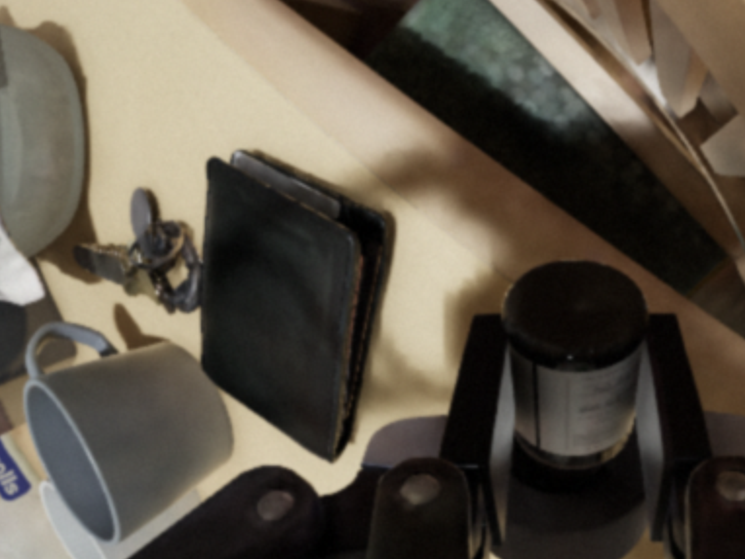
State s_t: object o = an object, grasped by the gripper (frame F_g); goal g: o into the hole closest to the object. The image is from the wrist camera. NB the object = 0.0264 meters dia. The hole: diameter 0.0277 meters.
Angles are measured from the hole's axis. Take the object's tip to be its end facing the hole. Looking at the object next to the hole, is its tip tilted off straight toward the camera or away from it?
Its tip is tilted off away from the camera.
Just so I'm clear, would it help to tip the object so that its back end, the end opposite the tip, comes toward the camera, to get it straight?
No
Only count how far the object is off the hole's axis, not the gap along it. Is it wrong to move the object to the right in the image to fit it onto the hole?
Yes
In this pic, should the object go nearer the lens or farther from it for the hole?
Farther
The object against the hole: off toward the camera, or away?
toward the camera
